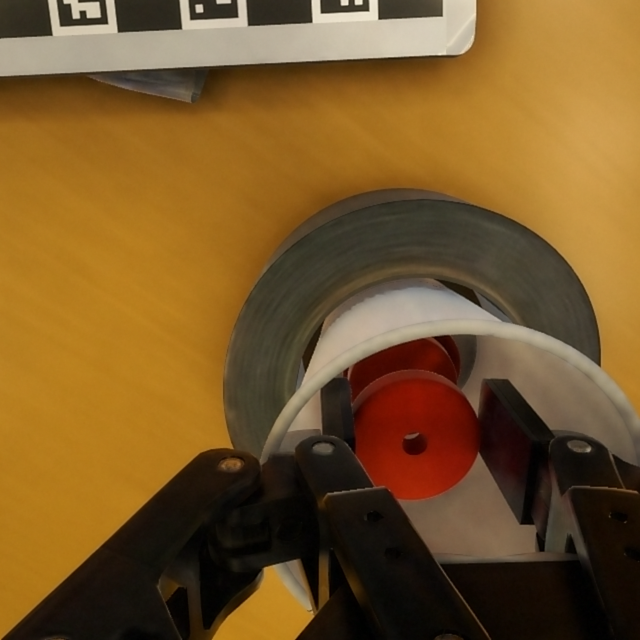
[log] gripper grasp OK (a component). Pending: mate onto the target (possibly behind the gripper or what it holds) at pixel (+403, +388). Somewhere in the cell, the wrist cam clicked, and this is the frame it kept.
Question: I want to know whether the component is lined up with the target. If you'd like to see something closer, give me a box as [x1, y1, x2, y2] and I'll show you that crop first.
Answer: [300, 290, 520, 510]
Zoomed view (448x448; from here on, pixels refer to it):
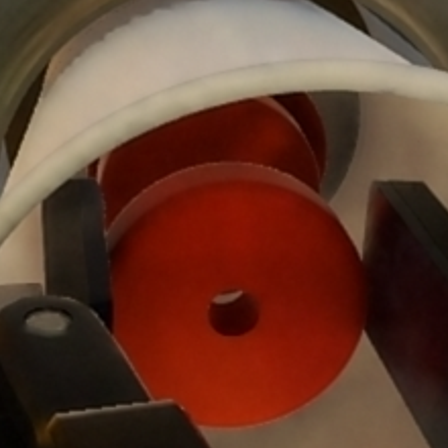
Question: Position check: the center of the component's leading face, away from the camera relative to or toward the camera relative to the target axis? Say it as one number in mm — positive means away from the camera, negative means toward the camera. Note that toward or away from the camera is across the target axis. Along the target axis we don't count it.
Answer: -2.1
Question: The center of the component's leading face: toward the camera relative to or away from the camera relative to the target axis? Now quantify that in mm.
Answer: 2.1 mm toward
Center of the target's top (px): (211, 201)
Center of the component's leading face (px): (221, 280)
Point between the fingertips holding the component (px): (226, 241)
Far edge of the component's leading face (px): (257, 388)
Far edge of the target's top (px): (241, 295)
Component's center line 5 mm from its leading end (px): (227, 296)
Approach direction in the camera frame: [-0.01, -0.30, 0.95]
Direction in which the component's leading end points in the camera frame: [-0.02, -0.28, 0.96]
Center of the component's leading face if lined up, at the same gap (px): (240, 288)
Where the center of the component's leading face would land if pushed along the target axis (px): (195, 194)
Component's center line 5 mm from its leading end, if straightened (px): (227, 297)
